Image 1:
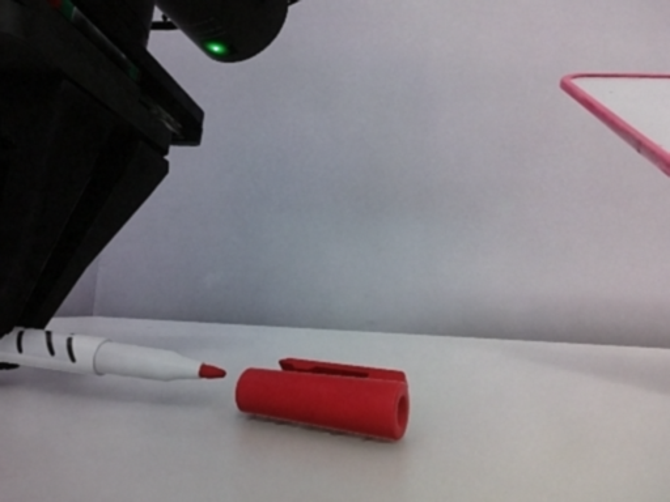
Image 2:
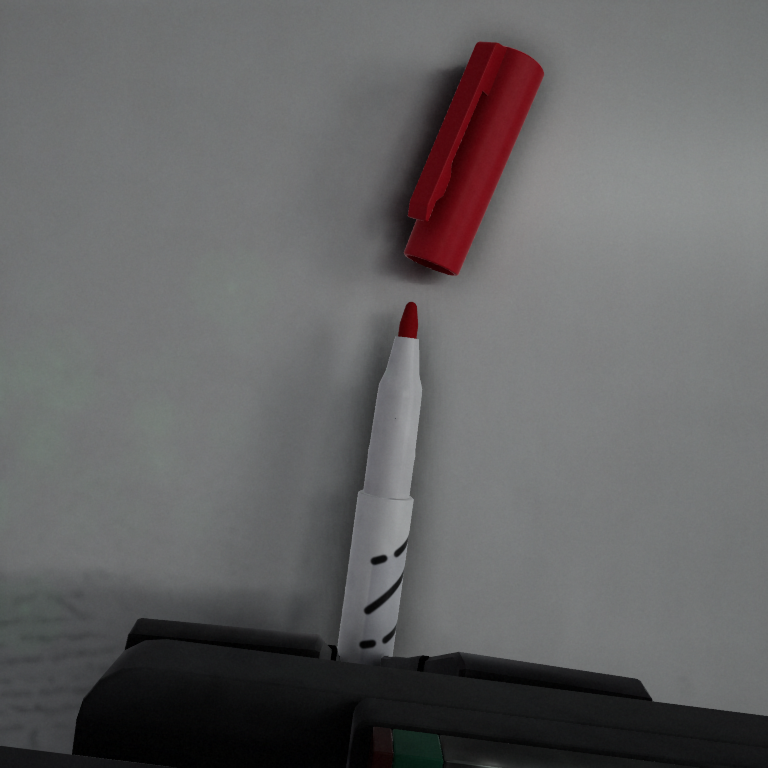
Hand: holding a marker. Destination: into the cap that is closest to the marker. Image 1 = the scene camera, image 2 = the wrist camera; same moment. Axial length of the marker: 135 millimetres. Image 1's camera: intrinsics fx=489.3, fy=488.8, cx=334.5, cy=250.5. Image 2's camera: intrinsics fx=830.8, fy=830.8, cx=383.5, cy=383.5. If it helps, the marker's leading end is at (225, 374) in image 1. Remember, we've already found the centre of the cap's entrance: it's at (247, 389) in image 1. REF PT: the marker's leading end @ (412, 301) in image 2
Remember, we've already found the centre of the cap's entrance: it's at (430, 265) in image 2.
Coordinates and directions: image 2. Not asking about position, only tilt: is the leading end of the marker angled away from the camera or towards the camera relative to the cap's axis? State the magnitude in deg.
Away, 2°

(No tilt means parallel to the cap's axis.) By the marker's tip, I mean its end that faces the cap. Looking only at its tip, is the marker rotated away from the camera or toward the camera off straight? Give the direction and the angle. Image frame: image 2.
Away from the camera, 2°

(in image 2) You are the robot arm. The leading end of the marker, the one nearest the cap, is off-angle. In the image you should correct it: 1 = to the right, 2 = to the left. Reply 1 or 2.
1

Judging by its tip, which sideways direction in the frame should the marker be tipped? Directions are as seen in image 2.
Right

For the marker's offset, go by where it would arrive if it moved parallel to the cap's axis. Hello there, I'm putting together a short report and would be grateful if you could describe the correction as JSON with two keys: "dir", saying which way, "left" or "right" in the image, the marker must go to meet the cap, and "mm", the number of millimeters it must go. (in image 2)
{"dir": "right", "mm": 0.6}

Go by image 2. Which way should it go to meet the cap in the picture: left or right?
Right

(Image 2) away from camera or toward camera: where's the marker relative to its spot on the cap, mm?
toward camera, 3.1 mm
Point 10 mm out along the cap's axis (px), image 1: (215, 385)
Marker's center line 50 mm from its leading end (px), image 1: (57, 350)
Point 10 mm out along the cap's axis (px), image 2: (409, 315)
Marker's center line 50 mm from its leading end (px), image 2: (375, 575)
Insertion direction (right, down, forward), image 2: [0.38, -0.93, -0.04]
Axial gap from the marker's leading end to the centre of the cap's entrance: 7.7 mm
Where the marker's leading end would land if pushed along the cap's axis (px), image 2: (428, 262)
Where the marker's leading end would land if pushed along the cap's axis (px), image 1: (250, 377)

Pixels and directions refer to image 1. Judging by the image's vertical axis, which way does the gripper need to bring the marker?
Down

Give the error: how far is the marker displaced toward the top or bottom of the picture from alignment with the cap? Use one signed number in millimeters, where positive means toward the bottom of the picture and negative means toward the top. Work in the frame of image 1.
-3.1 mm

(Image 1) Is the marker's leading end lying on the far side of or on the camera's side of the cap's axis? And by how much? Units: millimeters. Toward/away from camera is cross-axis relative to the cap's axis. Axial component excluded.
Far side, 0.4 mm
